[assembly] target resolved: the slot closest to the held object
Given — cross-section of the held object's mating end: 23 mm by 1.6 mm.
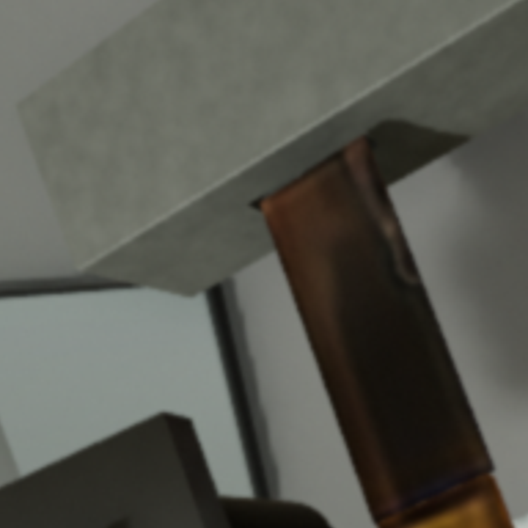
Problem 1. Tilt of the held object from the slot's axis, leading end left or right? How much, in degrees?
0 deg
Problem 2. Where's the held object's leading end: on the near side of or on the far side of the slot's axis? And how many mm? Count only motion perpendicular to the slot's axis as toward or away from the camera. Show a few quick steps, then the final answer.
Leading end at (311, 170), slot at (312, 175)
Gap along the axis ≈ 5.7 mm
Pushed straight in, it lands at (300, 140)
Its miss has a component of 36.8 px to the near side
Scale that way ≈ 2.82 px/mm
Offset = 36.8 / 2.82 = 13.0 mm
Answer: near side, 13.0 mm
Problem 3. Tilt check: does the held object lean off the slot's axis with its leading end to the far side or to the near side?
far side
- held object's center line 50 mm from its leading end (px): (407, 428)
